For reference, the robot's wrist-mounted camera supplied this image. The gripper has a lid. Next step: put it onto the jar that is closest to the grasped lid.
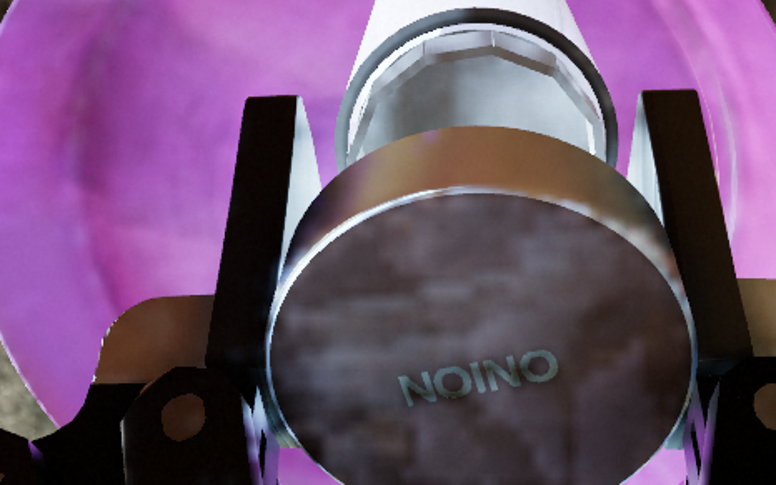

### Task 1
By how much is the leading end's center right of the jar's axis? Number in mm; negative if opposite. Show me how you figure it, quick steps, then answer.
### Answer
Leading end at (479, 299), jar at (476, 173)
Gap along the axis ≈ 36.5 mm
Pushed straight on, it lands at (473, 178)
Its miss has a component of 4.0 px left
Scale that way ≈ 7.0 px/mm
Offset = 4.0 / 7.0 = 0.6 mm
Answer: -0.6

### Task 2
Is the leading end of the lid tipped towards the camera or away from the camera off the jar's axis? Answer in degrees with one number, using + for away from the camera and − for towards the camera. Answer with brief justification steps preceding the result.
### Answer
If it were straight, the lid would be seen about 28° from end-on
It's seen about 36° from end-on
Its rear end leans 36 - 28 = 8° away from the camera, so its leading end points towards the camera
Answer: -8

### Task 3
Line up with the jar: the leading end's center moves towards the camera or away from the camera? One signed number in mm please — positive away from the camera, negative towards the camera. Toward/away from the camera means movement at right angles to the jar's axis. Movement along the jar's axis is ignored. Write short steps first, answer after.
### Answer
Leading end at (479, 299), jar at (476, 173)
Gap along the axis ≈ 36.5 mm
Pushed straight on, it lands at (473, 178)
Its miss has a component of 4.9 px away from the camera
Scale that way ≈ 6.52 px/mm
Offset = 4.9 / 6.52 = 0.8 mm
Answer: -0.8

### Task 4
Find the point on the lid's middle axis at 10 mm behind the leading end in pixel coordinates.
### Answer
(479, 358)

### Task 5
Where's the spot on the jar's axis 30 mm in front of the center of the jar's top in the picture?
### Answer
(482, 267)

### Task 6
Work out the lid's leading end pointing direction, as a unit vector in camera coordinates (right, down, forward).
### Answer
[0.03, -0.47, 0.88]
